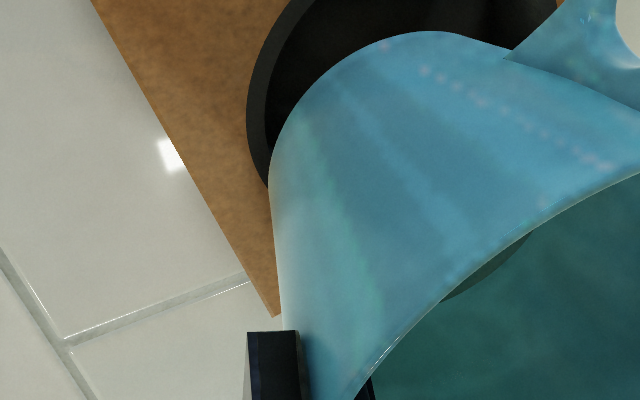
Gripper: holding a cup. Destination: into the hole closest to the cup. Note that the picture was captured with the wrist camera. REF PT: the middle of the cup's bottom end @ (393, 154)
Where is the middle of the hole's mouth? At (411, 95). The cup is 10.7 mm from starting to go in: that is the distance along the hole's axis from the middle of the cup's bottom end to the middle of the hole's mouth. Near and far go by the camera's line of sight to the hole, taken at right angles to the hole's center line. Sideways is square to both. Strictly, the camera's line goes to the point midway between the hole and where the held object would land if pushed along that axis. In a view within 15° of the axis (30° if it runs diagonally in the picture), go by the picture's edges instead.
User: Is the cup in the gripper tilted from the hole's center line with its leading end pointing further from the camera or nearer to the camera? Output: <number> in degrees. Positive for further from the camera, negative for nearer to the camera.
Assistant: 0.5

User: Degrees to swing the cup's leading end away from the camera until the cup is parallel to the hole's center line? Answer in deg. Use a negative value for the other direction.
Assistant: -0.5

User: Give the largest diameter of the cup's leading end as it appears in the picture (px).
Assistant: 268

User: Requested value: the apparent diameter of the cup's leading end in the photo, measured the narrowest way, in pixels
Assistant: 196

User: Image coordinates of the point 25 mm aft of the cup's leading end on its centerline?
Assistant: (447, 219)

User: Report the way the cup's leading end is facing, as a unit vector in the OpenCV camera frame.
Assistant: [-0.35, -0.58, 0.74]

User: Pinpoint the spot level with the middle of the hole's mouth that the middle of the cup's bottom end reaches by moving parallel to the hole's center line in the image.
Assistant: (374, 130)

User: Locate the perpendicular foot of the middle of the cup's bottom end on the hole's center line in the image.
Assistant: (432, 118)

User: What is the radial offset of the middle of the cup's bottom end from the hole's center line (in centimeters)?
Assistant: 1.19
